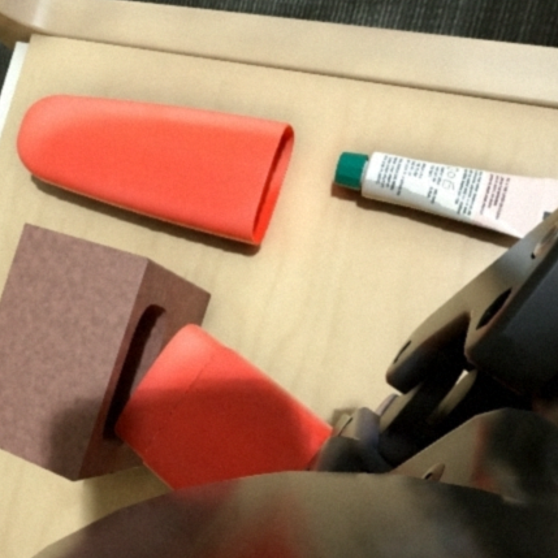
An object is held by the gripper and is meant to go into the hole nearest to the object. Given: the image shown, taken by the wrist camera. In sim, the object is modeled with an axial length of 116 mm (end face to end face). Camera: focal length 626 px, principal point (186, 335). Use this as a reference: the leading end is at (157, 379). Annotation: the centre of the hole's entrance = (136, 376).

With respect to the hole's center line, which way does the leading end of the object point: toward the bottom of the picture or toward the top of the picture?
up
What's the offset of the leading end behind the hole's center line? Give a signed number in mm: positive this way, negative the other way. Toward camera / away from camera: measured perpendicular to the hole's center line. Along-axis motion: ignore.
0
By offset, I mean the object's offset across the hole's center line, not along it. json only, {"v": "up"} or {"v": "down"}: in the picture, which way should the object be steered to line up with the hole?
{"v": "down"}
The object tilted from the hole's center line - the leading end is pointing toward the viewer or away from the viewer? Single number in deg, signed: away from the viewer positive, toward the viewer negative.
3.2
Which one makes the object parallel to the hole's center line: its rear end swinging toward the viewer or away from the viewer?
away
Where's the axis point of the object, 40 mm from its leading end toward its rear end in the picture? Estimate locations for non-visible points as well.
(258, 465)
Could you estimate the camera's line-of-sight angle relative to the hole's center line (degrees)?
66.3 deg
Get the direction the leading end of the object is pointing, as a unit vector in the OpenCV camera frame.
[-0.72, -0.56, 0.41]
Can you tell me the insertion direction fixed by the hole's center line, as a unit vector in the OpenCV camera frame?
[-0.89, -0.29, 0.35]
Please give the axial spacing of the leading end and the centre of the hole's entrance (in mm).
7 mm
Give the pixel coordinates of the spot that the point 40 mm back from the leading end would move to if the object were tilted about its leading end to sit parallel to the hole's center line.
(282, 424)
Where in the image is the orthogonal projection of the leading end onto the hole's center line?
(155, 383)
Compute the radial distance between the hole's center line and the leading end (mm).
2 mm
